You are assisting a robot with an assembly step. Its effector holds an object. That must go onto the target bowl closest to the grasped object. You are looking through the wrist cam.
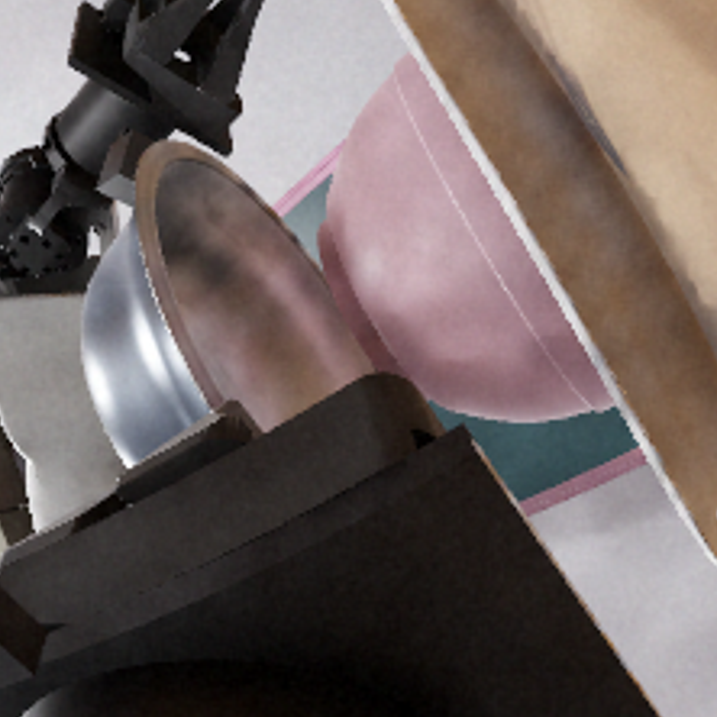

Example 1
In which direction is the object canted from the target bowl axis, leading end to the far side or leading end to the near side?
Far side
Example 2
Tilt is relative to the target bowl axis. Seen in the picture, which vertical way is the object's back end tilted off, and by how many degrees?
Down, 2°
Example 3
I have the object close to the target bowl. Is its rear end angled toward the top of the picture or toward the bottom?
Bottom
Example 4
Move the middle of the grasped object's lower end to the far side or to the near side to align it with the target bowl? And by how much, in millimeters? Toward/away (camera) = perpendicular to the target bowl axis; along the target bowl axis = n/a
Can't tell exactly from this view: probably between 0.0 mm and 16.0 mm to the far side. I'd look again from closer, or from another side.
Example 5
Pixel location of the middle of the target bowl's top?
[377, 309]
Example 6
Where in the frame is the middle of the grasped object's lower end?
[301, 340]
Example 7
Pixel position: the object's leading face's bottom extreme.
[425, 541]
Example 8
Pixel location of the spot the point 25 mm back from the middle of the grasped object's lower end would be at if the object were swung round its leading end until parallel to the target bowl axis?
[240, 373]
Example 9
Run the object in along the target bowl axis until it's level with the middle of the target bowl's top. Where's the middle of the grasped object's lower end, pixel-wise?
[367, 303]
